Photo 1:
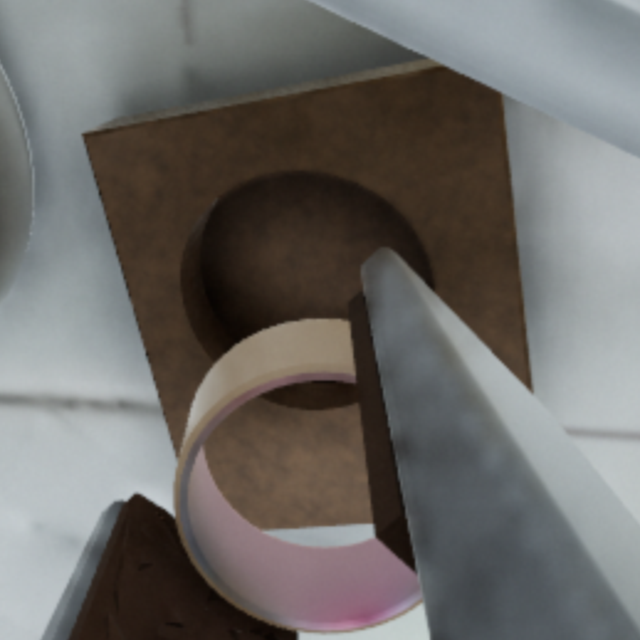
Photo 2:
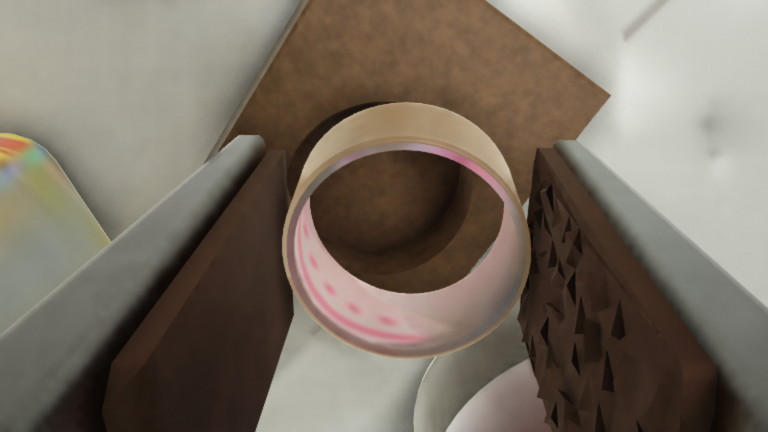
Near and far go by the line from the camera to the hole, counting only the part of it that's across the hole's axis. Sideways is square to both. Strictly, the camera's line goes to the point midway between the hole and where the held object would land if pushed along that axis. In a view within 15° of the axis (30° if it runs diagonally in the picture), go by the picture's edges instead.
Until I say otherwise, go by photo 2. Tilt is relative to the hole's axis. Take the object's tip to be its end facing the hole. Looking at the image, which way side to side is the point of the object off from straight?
Right
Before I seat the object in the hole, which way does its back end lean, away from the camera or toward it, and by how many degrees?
Toward the camera, by 6 degrees.
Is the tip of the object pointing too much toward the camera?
No
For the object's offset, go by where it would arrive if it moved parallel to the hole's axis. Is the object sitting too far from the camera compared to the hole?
No
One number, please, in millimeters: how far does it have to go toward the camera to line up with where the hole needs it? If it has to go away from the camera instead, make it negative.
-10.4 mm
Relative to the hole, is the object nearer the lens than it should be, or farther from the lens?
Nearer
